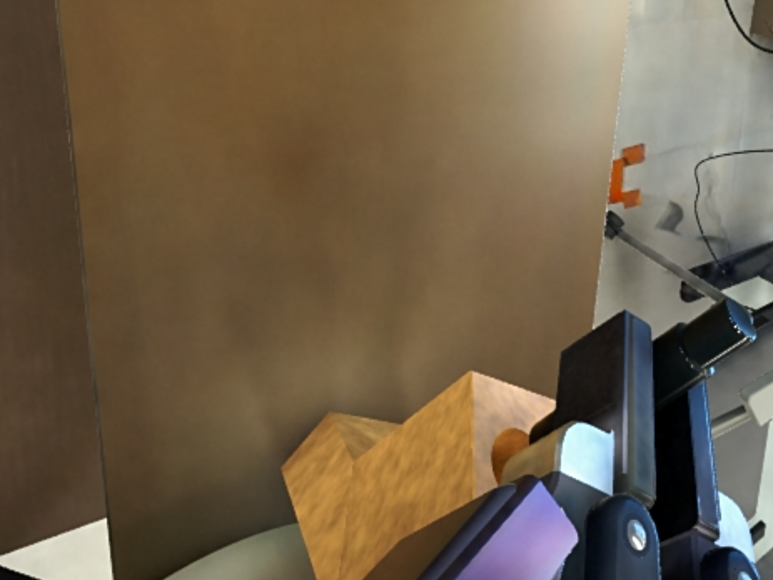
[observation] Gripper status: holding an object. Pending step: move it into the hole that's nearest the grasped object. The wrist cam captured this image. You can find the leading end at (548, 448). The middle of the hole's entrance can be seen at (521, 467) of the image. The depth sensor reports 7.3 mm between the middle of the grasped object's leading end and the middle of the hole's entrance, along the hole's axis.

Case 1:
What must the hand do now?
It's lined up and straight, so slide it straight in.
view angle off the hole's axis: 49 deg
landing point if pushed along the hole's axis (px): (526, 463)
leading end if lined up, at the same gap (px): (543, 452)
